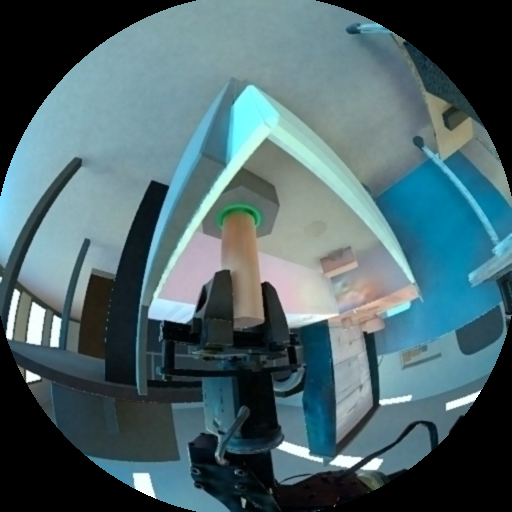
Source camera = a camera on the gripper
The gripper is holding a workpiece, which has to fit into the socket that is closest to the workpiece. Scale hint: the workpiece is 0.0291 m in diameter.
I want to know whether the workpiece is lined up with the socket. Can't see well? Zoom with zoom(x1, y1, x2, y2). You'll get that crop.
zoom(130, 150, 320, 340)
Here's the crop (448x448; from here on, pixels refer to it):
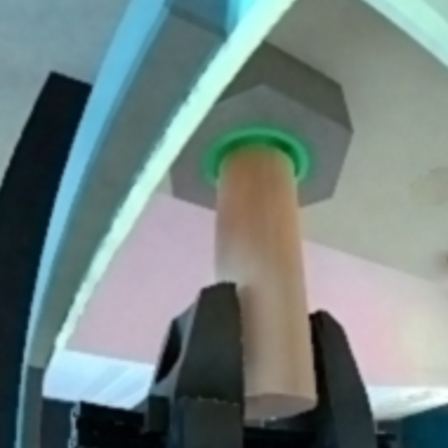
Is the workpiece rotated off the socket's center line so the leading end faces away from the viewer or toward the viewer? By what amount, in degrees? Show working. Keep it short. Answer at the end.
Leading end at (256, 172)
50 mm back along its center line: (259, 285)
If it were straight, that would be at (262, 290)
The difference has a component of 5.0 px toward the viewer
At about 1.37 px/mm, that's 5.0 / 1.37 = 3.6 mm
Its rear end leans asin(3.6 / 50) = 4° that way, so its leading end points away from the viewer
=> Away, 4 degrees
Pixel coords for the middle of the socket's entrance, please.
(256, 166)
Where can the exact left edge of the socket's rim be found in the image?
(212, 169)
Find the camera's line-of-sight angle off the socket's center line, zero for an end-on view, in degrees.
48 degrees
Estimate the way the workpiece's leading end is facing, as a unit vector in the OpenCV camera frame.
[-0.07, -0.82, 0.57]
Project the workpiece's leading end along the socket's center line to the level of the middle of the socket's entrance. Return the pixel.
(256, 166)
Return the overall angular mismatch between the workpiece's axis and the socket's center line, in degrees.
4 degrees
